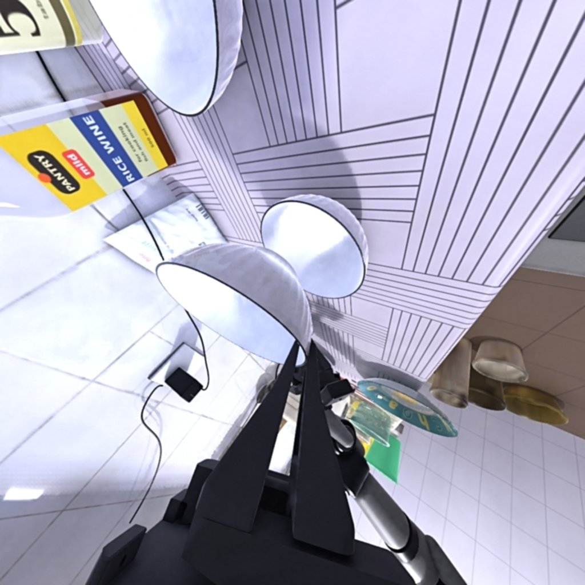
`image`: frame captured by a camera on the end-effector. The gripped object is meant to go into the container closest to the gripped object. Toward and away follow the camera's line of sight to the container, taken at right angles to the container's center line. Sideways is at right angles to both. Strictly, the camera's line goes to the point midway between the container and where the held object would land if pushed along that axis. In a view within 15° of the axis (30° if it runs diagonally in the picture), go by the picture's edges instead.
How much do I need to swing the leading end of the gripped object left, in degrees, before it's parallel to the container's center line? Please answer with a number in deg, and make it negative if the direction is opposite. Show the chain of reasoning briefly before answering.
Leading end at [269, 271]
50 mm back along its center line: [236, 319]
If it were straight, that would be at [229, 316]
The difference has a component of 7.2 px right
At about 1.37 px/mm, that's 7.2 / 1.37 = 5.3 mm
Its rear end leans asin(5.3 / 50) = 6° that way, so its leading end points left
Answer: -6
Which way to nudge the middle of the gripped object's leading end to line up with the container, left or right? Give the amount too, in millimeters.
17.8 mm right
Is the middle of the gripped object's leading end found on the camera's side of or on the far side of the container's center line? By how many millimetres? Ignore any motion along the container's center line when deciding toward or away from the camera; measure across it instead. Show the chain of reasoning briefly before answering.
Leading end at [269, 271], container at [306, 258]
Gap along the axis ≈ 40.8 mm
Pushed straight in, it lands at [295, 243]
Its miss has a component of 3.2 px towards the camera
Scale that way ≈ 0.64 px/mm
Offset = 3.2 / 0.64 = 5.0 mm
Answer: 5.0 mm to the camera's side
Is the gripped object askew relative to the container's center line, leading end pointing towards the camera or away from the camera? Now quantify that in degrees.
6° away
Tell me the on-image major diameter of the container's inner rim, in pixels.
118
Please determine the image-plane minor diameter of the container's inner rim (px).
75
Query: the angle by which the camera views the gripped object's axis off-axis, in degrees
57
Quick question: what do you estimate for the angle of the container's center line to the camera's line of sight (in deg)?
53
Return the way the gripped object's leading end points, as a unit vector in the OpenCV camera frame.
[0.43, -0.74, 0.52]
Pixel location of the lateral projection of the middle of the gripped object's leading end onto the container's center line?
[283, 287]
